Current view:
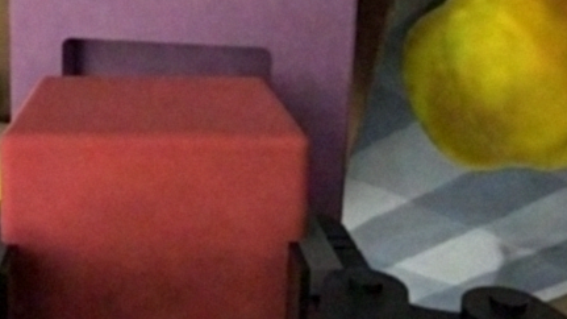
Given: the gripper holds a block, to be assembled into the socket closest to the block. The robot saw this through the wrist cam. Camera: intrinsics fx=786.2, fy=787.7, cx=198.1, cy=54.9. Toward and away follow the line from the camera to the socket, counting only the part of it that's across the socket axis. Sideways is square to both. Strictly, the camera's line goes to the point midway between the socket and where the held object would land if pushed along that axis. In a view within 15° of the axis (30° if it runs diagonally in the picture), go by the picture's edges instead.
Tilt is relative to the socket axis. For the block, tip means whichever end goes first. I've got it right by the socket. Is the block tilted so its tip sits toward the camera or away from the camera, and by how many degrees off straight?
Tip away from the camera, 6.3°
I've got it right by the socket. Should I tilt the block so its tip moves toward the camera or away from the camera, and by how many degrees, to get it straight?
Tip toward the camera, 6.3°
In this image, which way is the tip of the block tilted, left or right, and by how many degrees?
Left, 9.8 degrees
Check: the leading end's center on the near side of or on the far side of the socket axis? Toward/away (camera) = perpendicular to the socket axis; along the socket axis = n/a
far side
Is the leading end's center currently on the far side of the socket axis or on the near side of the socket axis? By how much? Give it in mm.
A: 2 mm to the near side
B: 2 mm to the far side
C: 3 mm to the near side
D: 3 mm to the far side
D
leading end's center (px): [151, 184]
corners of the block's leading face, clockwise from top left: [38, 74], [264, 76], [256, 287], [42, 290]
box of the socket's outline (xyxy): [61, 36, 272, 254]
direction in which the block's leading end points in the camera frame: [-0.07, -0.18, 0.98]
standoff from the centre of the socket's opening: 16 mm
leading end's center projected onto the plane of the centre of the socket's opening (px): [163, 162]
